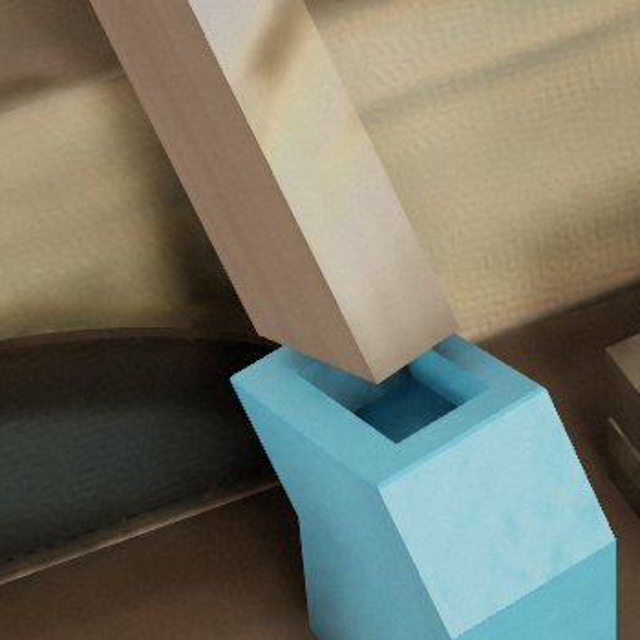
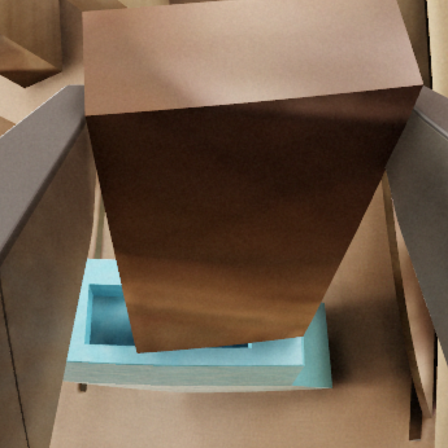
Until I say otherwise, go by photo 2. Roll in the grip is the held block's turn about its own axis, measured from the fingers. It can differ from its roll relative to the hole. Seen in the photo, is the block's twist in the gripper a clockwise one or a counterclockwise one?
It's a counterclockwise twist.

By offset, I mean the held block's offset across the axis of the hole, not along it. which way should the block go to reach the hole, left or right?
left

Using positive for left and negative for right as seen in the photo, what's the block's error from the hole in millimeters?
-12.5 mm

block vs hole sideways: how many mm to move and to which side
12.5 mm, left

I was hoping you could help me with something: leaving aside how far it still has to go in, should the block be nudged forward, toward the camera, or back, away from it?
back

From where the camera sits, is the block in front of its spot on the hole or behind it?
in front

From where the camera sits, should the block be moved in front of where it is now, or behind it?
behind

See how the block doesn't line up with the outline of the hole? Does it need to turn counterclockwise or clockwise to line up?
clockwise

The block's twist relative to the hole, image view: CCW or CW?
CCW

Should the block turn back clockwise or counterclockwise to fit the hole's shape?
clockwise
